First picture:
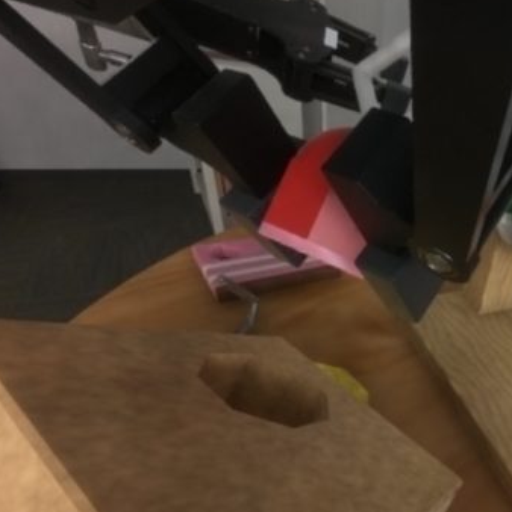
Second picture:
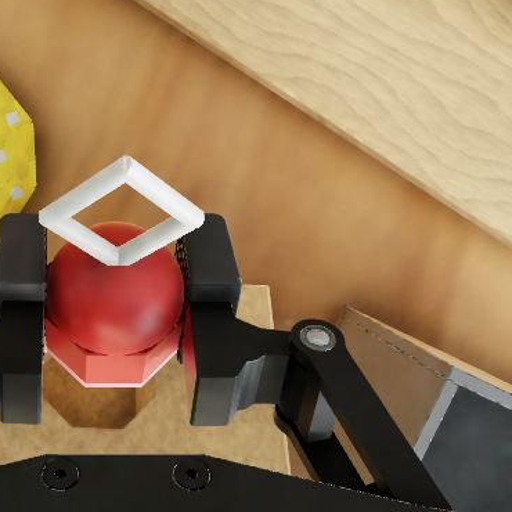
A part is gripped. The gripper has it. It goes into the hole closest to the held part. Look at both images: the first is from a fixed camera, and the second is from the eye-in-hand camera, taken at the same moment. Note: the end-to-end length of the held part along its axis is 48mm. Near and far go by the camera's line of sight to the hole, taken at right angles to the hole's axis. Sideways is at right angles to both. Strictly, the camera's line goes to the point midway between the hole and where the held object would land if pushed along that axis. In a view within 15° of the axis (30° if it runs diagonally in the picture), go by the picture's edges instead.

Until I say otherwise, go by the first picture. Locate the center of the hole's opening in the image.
(270, 386)
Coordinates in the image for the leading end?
(323, 261)
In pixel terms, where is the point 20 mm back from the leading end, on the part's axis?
(370, 159)
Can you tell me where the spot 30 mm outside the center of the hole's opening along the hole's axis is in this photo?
(350, 245)
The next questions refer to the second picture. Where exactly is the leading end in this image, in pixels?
(111, 326)
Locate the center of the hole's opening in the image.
(96, 369)
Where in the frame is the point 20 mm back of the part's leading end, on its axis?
(116, 269)
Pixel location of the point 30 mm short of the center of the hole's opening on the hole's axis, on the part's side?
(124, 303)
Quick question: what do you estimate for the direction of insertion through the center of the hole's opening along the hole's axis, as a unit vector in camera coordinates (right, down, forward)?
[-0.13, 0.53, 0.84]
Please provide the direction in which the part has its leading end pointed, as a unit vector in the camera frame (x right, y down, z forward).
[0.00, 0.56, 0.83]
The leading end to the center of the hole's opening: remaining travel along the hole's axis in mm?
25 mm
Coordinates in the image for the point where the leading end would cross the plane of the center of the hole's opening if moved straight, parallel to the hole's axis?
(89, 380)
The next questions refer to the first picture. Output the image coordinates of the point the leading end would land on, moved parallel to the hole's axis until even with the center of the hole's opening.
(255, 383)
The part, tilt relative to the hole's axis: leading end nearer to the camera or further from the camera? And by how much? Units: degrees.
6° nearer
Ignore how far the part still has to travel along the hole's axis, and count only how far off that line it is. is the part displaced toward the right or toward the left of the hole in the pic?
toward the left
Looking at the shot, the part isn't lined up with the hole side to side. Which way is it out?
Left
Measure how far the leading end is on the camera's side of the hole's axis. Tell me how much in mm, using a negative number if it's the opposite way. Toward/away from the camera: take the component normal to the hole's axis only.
1
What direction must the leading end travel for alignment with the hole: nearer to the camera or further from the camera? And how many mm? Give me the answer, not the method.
1 mm further
